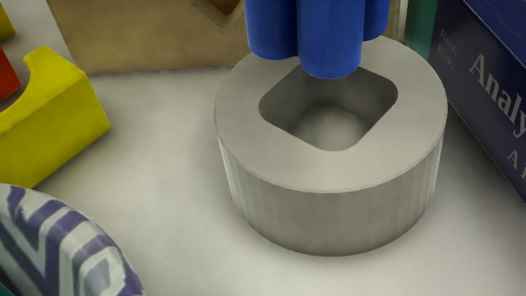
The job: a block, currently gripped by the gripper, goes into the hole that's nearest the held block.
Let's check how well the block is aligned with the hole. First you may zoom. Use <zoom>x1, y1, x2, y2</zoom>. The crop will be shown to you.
<zoom>150, 0, 440, 290</zoom>
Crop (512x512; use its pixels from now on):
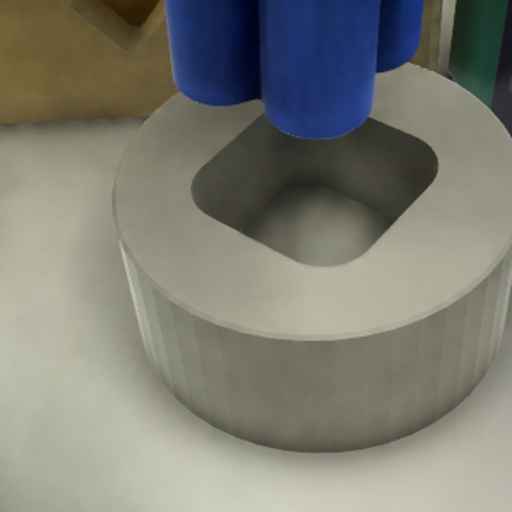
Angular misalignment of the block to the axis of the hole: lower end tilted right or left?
Left
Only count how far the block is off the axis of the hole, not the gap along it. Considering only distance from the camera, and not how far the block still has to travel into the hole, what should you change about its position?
Move it closer to the camera
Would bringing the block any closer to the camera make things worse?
No
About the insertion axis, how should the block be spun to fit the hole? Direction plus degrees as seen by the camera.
CW 8°
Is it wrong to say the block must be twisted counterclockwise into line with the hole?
Yes
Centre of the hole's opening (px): (313, 175)
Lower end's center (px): (296, 57)
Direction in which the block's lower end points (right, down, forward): [0.07, 0.65, 0.76]
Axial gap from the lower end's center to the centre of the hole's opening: 19.3 mm
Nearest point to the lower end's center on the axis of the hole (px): (310, 92)
